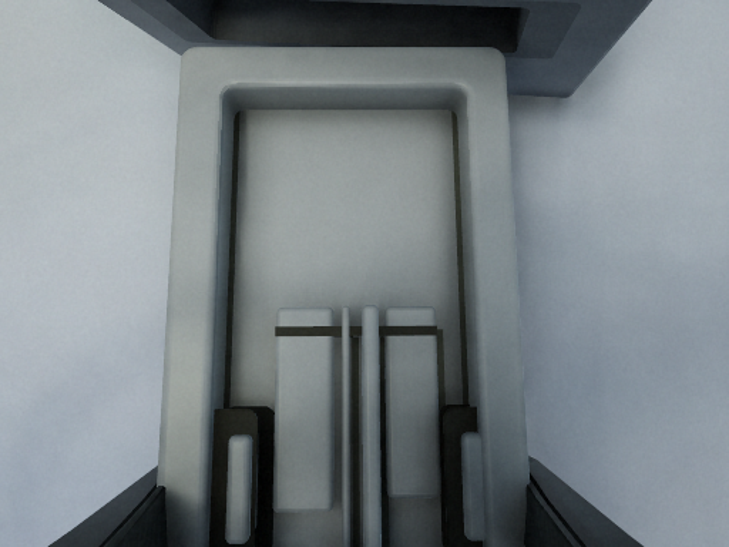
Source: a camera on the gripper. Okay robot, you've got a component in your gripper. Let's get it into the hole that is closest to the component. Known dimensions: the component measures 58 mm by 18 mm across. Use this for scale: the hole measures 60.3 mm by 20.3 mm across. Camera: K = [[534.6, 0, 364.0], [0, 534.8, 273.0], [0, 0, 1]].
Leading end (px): (344,71)
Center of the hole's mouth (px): (347,26)
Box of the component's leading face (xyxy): [181, 43, 503, 95]
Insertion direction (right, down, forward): [0.10, -0.99, -0.09]
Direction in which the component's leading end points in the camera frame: [-0.01, -0.98, 0.17]
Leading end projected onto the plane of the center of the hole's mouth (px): (347,42)
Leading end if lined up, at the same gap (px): (345,58)
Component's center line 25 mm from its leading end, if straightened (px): (332,200)
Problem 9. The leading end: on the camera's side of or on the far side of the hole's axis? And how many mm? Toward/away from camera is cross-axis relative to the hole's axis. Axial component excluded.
8.5 mm to the far side
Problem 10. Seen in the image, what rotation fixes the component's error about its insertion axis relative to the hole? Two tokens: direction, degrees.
anticlockwise 9
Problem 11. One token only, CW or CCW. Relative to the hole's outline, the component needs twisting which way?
CCW
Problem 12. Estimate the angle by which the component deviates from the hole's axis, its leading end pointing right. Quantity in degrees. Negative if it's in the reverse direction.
-5
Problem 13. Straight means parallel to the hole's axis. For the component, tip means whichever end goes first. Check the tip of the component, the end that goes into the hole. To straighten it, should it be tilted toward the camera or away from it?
Toward the camera
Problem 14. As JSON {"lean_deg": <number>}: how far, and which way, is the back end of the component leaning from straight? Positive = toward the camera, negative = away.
{"lean_deg": 15}
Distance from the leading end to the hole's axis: 8.5 mm
